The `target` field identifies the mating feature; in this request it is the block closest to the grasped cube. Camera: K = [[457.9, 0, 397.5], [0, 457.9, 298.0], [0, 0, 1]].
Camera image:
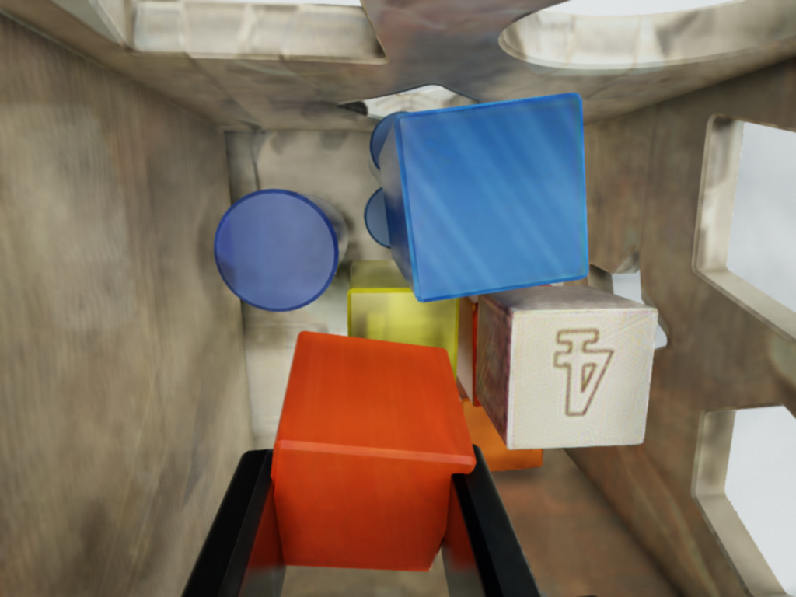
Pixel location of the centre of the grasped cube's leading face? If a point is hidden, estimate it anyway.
[363, 394]

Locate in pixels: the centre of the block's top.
[403, 343]

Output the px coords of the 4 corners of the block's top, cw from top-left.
[346, 288], [461, 287], [457, 394], [348, 397]

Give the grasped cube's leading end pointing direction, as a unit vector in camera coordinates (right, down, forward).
[-0.07, -0.50, 0.86]

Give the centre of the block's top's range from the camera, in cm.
11.6 cm

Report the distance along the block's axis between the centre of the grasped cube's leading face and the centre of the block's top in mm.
22.6 mm

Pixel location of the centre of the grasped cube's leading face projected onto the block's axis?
[413, 377]

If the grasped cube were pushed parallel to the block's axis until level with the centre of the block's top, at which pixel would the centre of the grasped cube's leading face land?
[362, 357]

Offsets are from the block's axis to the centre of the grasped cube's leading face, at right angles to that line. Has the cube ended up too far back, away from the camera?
Yes

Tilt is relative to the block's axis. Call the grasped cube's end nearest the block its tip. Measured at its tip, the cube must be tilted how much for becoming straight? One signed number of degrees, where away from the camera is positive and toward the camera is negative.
+18°

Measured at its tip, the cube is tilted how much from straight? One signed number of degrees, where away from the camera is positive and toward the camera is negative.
-18°

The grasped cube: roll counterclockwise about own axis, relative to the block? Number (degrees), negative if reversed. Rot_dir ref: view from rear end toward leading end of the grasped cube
-10

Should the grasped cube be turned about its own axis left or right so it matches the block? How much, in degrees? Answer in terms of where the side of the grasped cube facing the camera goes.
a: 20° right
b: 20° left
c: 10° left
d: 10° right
c

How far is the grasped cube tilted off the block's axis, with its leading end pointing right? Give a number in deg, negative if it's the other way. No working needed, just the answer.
3

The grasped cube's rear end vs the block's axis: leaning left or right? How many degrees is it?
3° left

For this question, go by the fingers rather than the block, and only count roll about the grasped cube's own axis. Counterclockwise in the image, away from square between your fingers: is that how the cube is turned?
No

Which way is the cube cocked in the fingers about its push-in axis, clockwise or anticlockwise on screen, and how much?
clockwise, 10°

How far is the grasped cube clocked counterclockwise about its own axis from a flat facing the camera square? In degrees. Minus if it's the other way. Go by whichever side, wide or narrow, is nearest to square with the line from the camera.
-10
